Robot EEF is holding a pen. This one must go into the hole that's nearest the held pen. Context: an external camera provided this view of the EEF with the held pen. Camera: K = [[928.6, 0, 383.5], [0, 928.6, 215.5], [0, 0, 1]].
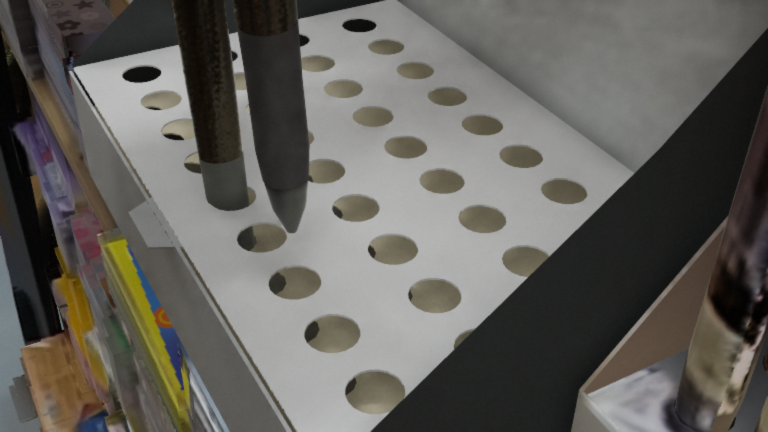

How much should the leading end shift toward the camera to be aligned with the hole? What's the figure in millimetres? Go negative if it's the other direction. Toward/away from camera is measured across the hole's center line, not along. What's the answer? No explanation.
-2.7
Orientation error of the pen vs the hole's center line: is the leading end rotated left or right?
Right
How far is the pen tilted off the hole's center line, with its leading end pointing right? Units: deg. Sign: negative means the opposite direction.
+3
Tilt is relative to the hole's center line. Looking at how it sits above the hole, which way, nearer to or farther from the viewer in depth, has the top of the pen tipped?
Toward the viewer
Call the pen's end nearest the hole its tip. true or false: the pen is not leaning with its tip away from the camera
false
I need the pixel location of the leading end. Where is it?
(292, 229)
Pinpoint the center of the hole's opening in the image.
(294, 282)
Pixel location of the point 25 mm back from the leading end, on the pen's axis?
(280, 134)
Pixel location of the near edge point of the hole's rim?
(295, 299)
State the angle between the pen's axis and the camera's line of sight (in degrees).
48
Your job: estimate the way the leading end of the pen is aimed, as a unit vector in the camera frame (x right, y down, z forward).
[0.02, 0.75, 0.66]
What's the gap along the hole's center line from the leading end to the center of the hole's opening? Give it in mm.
16.9 mm
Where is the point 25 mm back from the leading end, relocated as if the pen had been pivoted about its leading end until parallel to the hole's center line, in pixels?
(286, 128)
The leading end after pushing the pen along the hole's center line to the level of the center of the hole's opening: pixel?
(295, 289)
